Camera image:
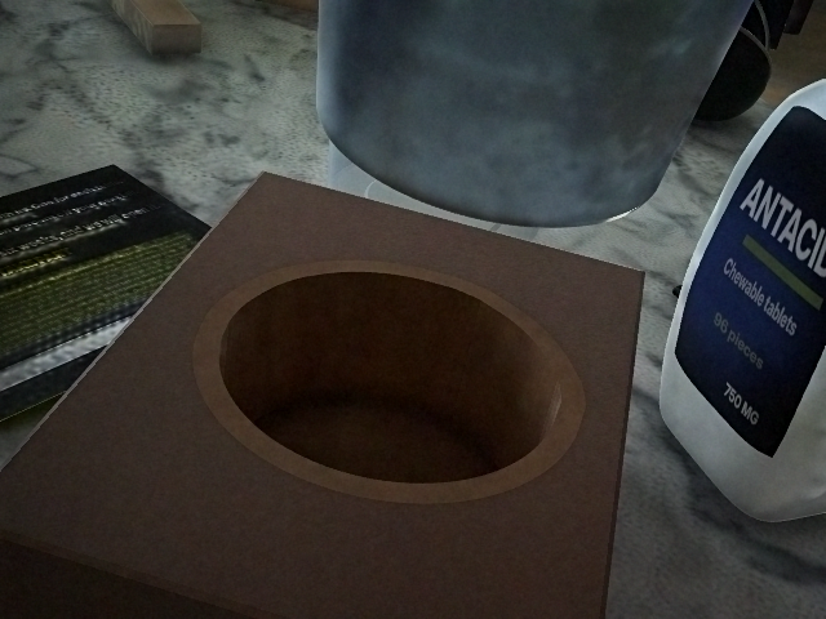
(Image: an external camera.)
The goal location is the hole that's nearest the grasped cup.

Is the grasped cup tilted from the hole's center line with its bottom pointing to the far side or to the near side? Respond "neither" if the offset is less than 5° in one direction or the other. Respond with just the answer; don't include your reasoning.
neither

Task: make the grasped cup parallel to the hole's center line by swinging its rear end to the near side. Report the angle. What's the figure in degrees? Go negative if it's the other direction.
-1

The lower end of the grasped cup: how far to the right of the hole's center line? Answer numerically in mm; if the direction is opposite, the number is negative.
+10

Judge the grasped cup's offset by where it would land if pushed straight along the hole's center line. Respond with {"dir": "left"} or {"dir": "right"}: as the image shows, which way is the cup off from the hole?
{"dir": "right"}

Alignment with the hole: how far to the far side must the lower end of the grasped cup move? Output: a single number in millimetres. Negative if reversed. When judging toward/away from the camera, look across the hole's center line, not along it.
+4

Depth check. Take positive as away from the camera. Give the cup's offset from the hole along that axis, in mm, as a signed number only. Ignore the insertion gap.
-4

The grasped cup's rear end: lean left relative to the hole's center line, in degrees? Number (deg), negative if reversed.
-1
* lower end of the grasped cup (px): (489, 144)
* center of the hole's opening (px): (392, 364)
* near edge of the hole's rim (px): (365, 477)
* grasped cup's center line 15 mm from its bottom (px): (508, 69)
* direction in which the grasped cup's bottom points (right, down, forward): [-0.18, 0.81, 0.56]
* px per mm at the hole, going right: 4.6
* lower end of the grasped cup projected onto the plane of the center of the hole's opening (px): (436, 384)
